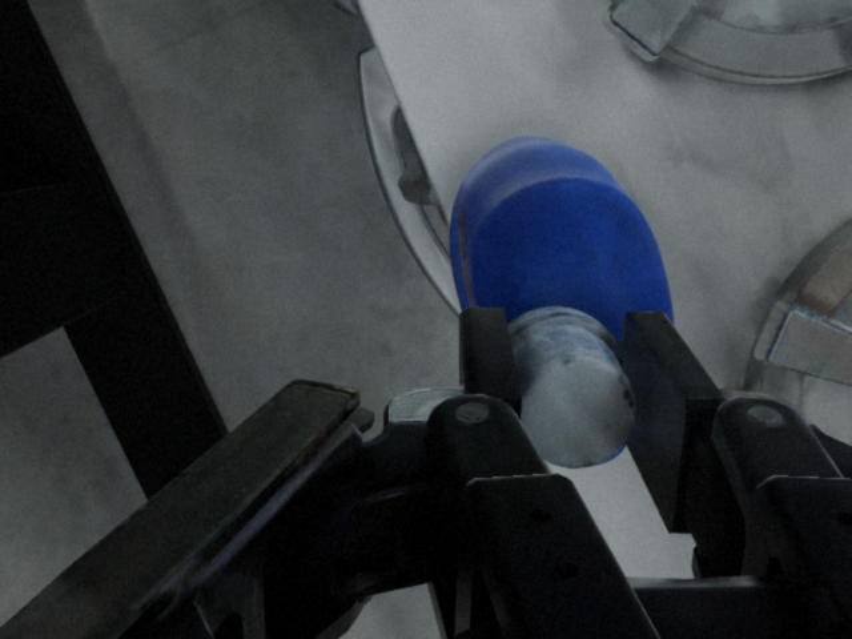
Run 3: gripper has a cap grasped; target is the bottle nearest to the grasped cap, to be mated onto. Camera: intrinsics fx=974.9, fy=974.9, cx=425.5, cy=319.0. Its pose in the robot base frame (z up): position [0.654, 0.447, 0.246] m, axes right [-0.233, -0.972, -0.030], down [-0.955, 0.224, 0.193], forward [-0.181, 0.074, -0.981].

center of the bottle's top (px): (589, 350)
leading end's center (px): (552, 373)
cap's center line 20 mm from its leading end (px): (573, 405)
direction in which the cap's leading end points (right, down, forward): [-0.04, -0.21, 0.98]
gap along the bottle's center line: 5.8 mm
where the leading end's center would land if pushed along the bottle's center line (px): (549, 366)
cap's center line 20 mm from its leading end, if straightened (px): (564, 403)
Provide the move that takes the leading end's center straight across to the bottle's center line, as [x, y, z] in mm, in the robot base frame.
[1.3, -8.0, 0.0]
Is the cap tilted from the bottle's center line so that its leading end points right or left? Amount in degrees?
left, 4°
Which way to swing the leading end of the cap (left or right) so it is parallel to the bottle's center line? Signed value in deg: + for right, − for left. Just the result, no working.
4
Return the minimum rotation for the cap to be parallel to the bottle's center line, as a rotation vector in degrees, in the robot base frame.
[-4, 2, 0]
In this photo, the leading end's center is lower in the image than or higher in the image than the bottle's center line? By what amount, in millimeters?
lower, 3.1 mm
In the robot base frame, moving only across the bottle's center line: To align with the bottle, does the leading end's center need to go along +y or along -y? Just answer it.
-y
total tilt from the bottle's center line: 4°
